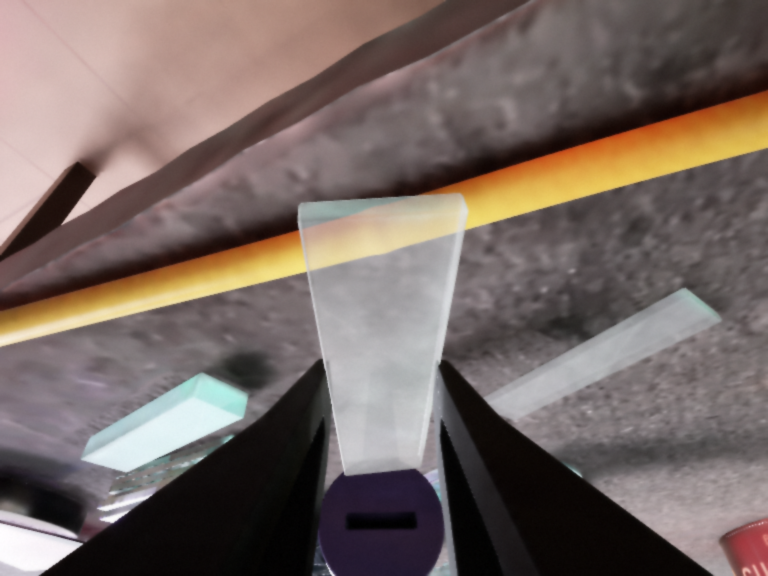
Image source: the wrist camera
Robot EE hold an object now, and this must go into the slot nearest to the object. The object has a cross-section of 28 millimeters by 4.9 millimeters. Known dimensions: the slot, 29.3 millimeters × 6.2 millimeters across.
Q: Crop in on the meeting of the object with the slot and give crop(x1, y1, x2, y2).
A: crop(280, 290, 540, 550)
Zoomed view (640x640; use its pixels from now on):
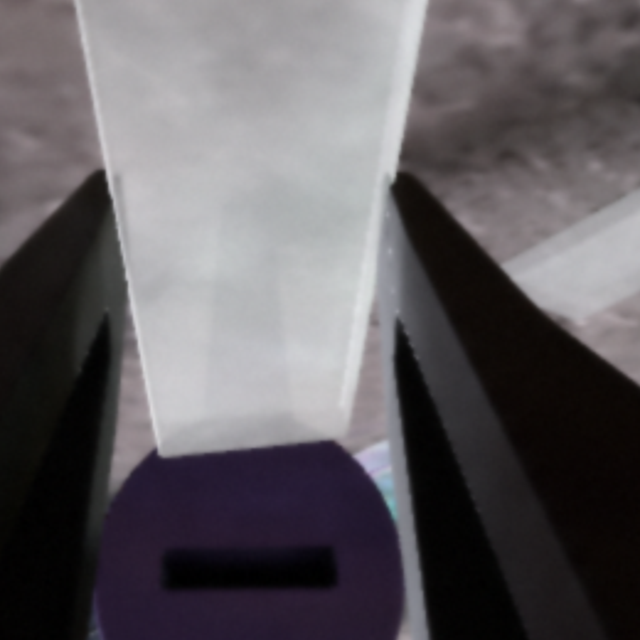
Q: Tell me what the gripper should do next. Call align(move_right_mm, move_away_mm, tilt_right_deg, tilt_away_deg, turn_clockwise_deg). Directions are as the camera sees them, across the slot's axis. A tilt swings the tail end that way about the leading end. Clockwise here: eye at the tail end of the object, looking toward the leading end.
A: align(-0.2, -9.8, 0, 0, 5)
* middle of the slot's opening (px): (249, 567)
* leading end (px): (252, 432)
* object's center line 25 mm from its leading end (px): (252, 363)
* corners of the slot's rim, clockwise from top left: (161, 548), (335, 546), (338, 587), (160, 589)
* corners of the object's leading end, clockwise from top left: (157, 425), (342, 406), (347, 438), (159, 459)
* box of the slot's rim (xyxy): [160, 546, 338, 589]
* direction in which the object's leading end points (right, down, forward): [0.00, 0.66, 0.75]
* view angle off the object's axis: 19.6°
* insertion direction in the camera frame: [-0.01, 0.67, 0.74]
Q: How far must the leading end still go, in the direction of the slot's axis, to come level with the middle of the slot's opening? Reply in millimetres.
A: Can't tell exactly from nearly end-on: probably 25 to 46 mm. A look from the side would settle it.
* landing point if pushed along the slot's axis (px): (251, 505)
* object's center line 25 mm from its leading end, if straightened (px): (253, 362)
